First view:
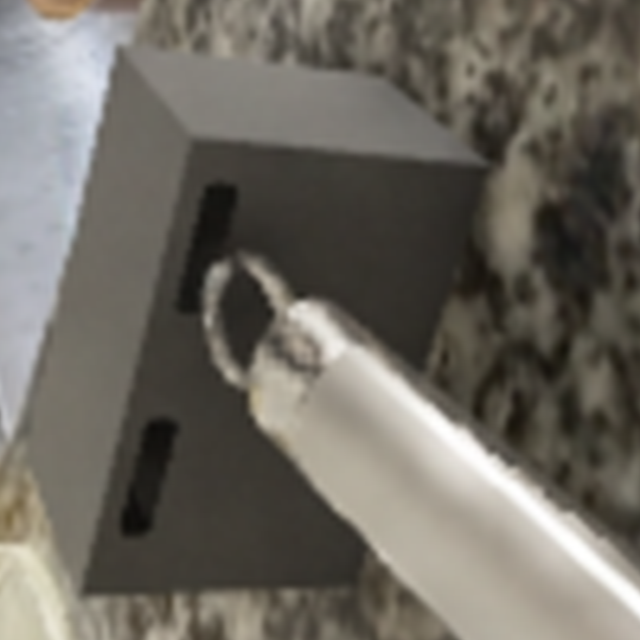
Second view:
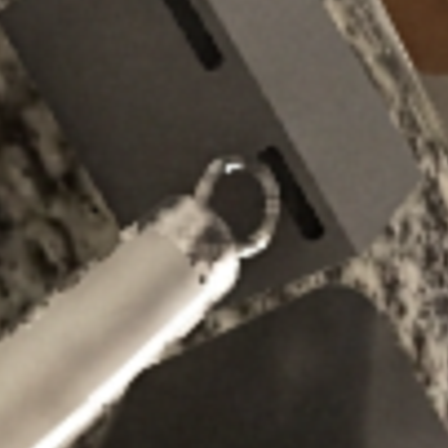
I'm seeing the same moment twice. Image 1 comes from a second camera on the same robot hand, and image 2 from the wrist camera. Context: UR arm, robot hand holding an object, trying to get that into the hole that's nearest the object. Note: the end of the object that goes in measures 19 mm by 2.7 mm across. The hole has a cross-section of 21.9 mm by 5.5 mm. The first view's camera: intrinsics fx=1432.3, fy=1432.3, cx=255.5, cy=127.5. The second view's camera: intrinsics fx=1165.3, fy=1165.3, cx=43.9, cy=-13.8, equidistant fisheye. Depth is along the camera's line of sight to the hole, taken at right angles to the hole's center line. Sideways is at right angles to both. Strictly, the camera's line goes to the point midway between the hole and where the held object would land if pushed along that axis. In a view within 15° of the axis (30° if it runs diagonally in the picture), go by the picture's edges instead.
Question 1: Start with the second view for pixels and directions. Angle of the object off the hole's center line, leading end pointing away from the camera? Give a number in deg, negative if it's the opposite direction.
-8

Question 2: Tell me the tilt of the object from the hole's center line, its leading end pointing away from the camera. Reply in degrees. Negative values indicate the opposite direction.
-8

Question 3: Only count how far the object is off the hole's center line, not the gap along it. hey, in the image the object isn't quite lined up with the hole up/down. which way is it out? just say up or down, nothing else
up

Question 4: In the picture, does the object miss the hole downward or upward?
It misses upward in the picture.

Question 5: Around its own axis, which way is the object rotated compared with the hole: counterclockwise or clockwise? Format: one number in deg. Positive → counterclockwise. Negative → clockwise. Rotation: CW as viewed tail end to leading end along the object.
-2

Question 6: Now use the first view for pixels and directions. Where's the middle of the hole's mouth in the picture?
(206, 249)

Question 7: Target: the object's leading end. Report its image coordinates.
(209, 283)

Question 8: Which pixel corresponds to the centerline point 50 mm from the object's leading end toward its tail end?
(401, 464)

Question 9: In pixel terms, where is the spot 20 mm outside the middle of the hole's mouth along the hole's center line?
(254, 316)

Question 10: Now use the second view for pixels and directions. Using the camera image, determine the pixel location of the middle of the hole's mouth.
(291, 194)

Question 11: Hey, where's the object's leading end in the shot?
(270, 174)

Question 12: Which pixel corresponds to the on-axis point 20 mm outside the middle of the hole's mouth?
(246, 239)

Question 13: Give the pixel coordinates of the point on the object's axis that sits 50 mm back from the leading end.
(118, 314)

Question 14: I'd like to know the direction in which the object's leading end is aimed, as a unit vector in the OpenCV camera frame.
[0.64, -0.37, 0.67]

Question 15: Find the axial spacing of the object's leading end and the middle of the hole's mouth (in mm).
0 mm

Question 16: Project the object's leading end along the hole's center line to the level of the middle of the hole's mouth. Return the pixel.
(271, 173)

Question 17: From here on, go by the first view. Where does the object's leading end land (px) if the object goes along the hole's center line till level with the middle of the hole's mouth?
(208, 282)
